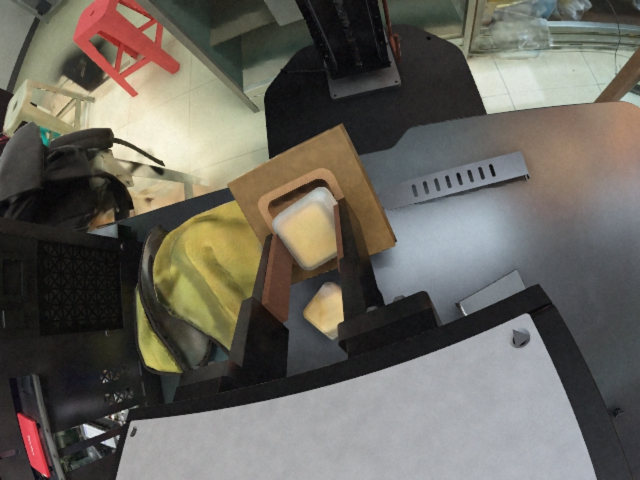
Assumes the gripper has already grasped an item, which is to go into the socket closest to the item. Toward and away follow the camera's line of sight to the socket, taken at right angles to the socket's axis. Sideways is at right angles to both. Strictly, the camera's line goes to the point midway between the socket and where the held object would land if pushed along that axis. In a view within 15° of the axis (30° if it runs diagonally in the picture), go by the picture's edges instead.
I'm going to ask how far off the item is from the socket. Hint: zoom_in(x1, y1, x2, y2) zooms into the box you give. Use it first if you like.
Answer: zoom_in(240, 140, 420, 320)
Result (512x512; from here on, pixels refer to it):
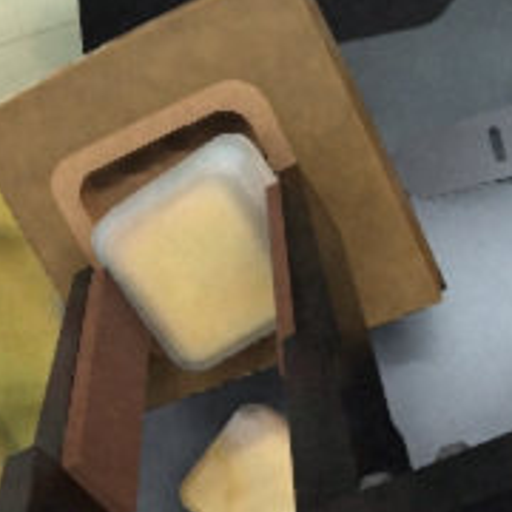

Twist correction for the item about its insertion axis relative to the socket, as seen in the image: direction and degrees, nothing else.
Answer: clockwise 9°

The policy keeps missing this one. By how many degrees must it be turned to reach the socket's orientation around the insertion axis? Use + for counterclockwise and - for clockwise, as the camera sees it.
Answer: -9°

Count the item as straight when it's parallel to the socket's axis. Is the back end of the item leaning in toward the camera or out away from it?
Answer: toward

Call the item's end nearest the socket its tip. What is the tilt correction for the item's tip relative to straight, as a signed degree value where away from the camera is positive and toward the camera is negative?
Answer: -4°

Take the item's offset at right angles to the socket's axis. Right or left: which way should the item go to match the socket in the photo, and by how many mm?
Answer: Left, 5.0 mm

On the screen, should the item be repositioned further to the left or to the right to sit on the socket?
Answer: It should be repositioned further to the left.

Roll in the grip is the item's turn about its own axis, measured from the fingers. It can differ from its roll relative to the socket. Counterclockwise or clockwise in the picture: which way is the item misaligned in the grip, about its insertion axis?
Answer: counterclockwise

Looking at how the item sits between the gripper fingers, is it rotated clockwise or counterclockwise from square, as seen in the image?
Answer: Counterclockwise
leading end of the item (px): (217, 246)
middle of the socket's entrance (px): (197, 227)
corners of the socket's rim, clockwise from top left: (68, 181), (239, 100), (326, 274), (159, 340)
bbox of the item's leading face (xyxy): [94, 121, 343, 359]
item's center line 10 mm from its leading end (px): (208, 263)
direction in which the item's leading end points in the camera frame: [0.16, -0.35, 0.92]
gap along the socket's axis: 5.4 mm
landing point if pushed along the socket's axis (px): (222, 235)
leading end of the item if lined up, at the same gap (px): (191, 237)
